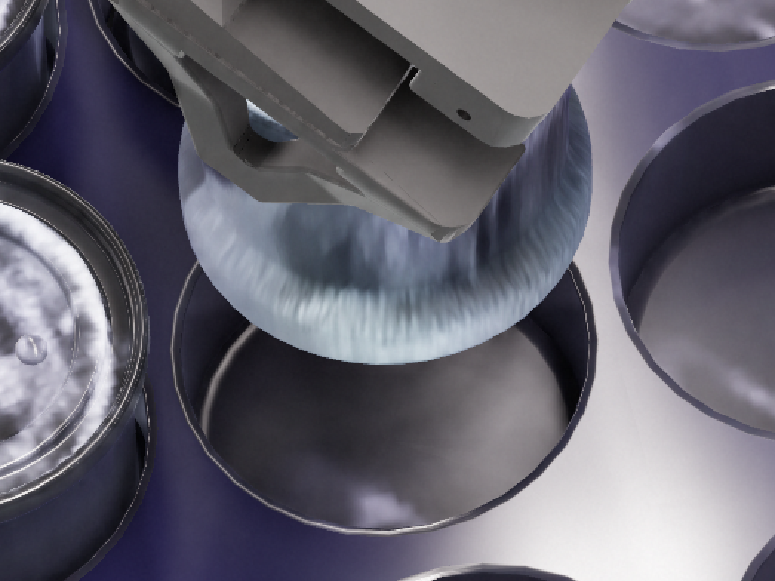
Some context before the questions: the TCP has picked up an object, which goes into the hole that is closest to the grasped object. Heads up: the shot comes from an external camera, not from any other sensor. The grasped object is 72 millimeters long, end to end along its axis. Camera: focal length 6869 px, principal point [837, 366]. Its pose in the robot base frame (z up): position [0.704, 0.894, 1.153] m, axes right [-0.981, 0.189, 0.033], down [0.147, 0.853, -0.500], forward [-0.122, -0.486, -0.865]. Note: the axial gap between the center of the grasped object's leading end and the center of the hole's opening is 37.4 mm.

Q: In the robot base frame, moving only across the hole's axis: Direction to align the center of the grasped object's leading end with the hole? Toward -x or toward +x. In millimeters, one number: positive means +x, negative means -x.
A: 2
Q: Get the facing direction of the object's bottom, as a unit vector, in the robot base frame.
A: [0.00, 0.00, -1.00]
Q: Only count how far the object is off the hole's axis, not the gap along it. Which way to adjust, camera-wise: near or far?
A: Near.
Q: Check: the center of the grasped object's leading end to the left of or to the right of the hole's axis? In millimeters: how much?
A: 1 mm right
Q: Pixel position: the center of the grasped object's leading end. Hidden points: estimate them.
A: [386, 190]
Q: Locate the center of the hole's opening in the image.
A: [386, 345]
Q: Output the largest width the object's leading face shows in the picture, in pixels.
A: 410
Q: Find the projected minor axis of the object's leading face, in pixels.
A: 347
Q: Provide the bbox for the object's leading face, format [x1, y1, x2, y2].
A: [182, 18, 591, 367]
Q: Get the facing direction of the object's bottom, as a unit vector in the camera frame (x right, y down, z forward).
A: [-0.03, 0.50, 0.86]
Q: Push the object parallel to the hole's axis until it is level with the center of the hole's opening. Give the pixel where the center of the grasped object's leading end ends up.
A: [391, 300]
